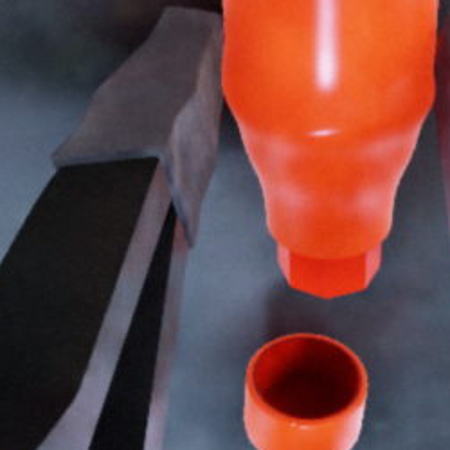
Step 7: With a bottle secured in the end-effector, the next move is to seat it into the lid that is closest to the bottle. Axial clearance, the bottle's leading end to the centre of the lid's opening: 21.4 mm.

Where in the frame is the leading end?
[329, 264]
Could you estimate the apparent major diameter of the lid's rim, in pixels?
103 px
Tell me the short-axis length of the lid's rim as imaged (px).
78 px
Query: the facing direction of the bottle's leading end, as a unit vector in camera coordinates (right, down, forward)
[0.00, 0.81, 0.59]
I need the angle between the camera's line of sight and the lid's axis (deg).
41.8 deg
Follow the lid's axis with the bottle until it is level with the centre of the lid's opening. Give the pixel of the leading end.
[317, 358]
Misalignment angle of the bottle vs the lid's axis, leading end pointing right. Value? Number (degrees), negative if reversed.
4.9
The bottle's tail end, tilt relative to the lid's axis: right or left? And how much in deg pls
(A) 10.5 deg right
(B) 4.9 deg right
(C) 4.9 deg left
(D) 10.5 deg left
C
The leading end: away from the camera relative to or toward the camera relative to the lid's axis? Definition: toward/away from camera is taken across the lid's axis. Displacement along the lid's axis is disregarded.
away
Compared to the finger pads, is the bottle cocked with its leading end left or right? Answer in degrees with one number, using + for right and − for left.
-0.8
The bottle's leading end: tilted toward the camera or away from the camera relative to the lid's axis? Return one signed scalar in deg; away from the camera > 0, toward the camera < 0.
-0.5
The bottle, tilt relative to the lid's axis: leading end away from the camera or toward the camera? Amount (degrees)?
toward, 0.5 deg
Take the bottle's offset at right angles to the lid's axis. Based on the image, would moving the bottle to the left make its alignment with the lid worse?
No
